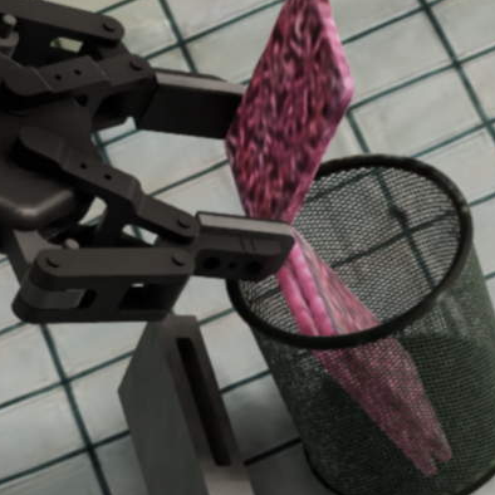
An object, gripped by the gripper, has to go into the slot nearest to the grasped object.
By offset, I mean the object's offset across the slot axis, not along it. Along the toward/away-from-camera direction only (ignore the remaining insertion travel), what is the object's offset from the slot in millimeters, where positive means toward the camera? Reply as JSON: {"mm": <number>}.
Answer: {"mm": -30}

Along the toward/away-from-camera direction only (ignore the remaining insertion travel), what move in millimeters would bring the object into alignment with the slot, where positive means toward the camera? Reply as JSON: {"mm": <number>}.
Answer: {"mm": 30}

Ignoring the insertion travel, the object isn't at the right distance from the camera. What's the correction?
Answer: Bring it closer to the camera.

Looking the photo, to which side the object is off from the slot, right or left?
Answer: Left
